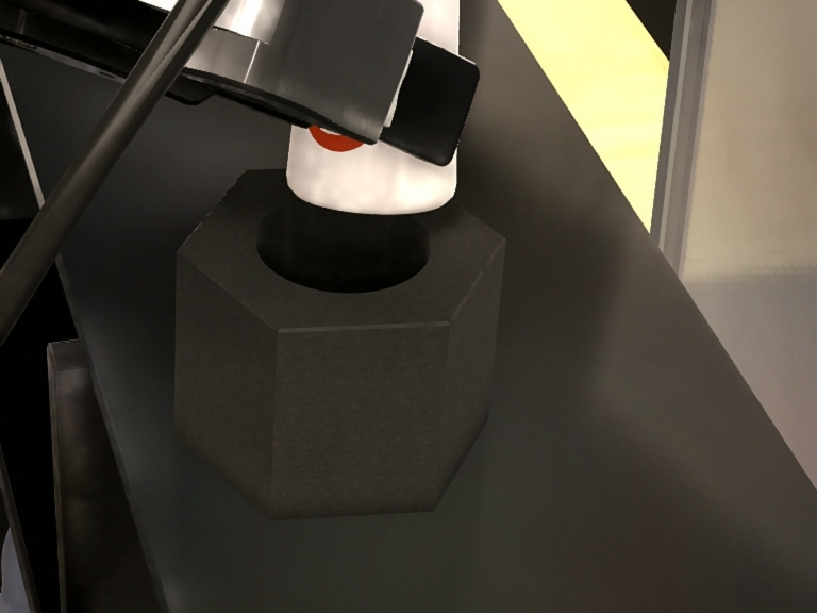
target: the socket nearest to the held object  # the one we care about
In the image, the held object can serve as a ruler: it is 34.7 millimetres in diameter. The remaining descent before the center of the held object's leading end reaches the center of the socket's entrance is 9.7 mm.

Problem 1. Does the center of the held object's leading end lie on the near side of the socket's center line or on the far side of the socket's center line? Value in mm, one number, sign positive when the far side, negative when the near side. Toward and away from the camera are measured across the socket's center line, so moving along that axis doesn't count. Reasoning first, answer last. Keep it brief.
Lower end at [370, 196], socket at [343, 242]
Gap along the axis ≈ 9.7 mm
Pushed straight in, it lands at [367, 236]
Its miss has a component of 7.7 px to the far side
Scale that way ≈ 2.69 px/mm
Offset = 7.7 / 2.69 = 2.9 mm
Answer: 2.9
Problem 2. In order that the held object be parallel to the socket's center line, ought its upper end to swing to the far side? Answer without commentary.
no
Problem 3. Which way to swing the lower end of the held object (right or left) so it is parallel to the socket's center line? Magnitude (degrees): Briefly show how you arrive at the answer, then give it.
Lower end at [370, 196]
10 mm back along its center line: [373, 149]
If it were straight, that would be at [373, 155]
The difference has a component of 0.0 px left
At about 4.94 px/mm, that's 0.0 / 4.94 = 0.0 mm
Its upper end leans asin(0.0 / 10) = 0° that way
Answer: 0°
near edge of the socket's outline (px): [339, 292]
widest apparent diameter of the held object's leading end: 162 px
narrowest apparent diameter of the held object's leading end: 40 px
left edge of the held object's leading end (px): [289, 191]
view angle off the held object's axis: 76°
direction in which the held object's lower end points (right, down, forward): [-0.06, 0.96, 0.29]
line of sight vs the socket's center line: 56°
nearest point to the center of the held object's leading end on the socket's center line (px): [345, 203]
